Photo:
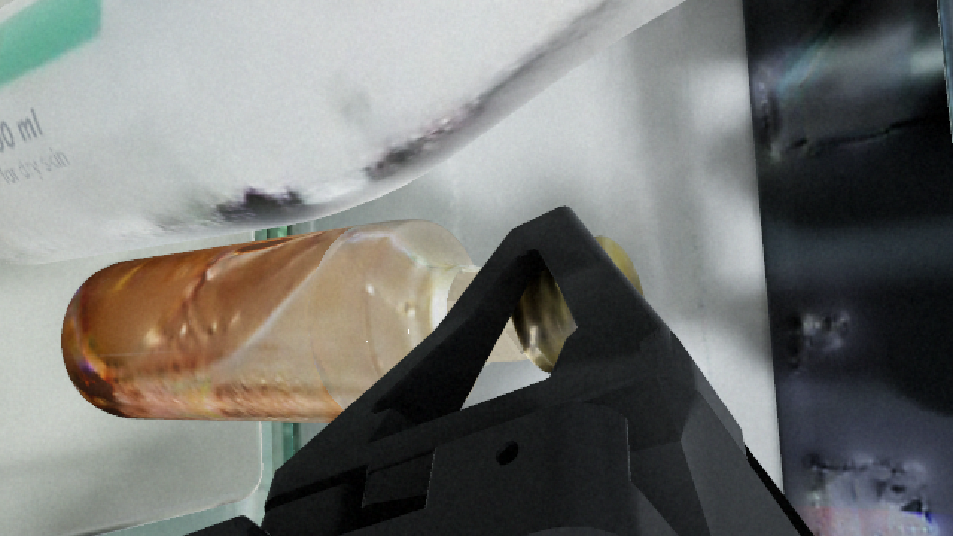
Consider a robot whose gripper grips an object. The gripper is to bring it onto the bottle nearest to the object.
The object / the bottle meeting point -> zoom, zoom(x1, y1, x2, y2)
zoom(470, 230, 670, 430)
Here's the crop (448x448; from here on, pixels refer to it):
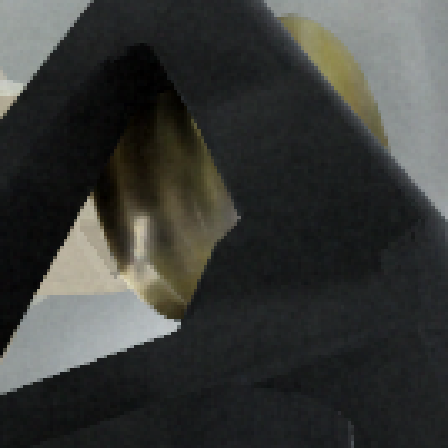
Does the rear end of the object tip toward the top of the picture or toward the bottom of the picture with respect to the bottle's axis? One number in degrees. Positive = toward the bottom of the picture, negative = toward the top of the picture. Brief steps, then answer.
Leading end at (163, 184)
10 mm back along its center line: (256, 163)
If it were straight, that would be at (259, 177)
The difference has a component of 14.0 px toward the top of the picture
At about 10.91 px/mm, that's 14.0 / 10.91 = 1.3 mm
Its rear end leans asin(1.3 / 10) = 7° that way, so its leading end points toward the bottom of the picture
So: -7
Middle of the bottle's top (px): (124, 185)
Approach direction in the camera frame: [-0.83, 0.09, 0.56]
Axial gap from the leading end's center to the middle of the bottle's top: 3.9 mm
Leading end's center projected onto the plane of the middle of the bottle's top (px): (127, 186)
